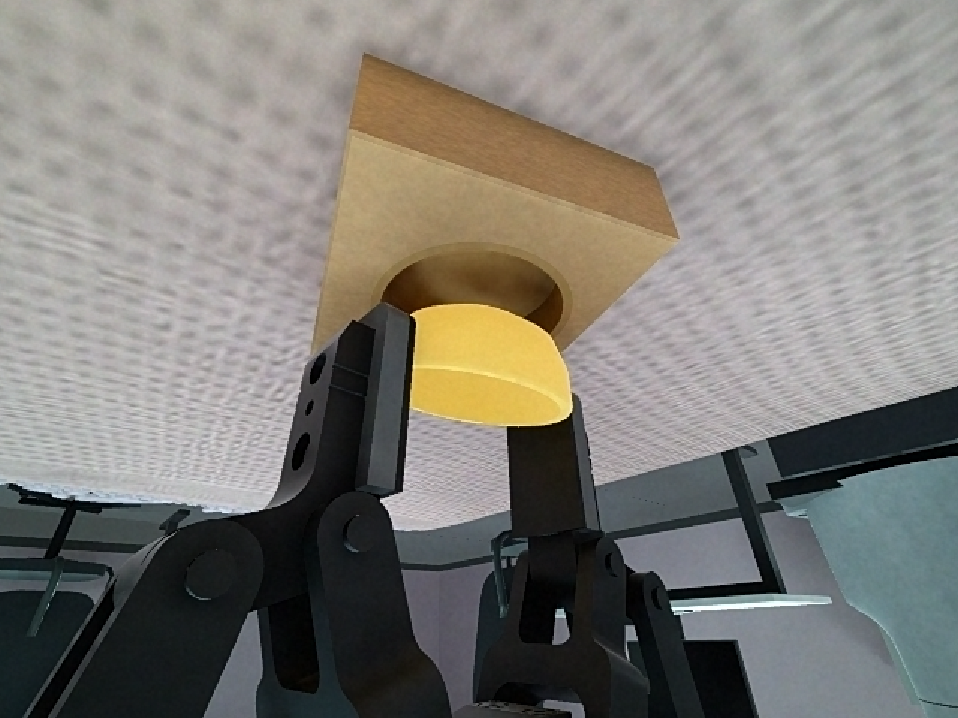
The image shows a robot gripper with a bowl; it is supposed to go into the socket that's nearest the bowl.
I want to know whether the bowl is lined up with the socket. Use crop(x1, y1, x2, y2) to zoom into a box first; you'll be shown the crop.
crop(300, 180, 710, 590)
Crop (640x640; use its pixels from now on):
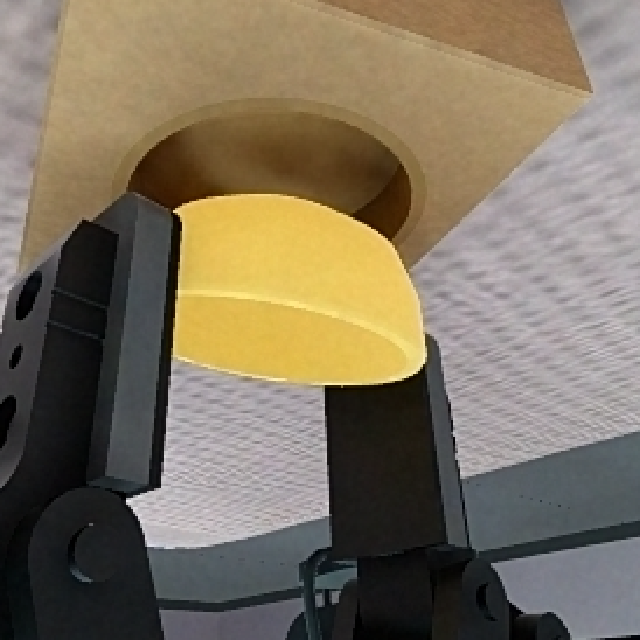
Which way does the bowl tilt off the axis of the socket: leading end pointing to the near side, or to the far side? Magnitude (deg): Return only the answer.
near side, 11°
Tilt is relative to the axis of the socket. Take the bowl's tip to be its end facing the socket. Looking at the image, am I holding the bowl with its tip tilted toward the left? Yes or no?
No
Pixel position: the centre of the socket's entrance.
(269, 212)
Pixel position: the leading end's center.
(283, 231)
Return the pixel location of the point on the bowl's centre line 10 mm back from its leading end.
(273, 287)
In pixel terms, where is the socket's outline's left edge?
(127, 217)
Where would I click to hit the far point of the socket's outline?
(272, 284)
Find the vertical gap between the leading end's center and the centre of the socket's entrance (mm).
4.1 mm
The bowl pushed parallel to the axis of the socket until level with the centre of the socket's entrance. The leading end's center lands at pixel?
(282, 211)
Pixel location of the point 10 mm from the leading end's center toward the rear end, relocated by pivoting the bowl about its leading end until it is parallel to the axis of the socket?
(285, 283)
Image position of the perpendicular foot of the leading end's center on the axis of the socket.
(269, 232)
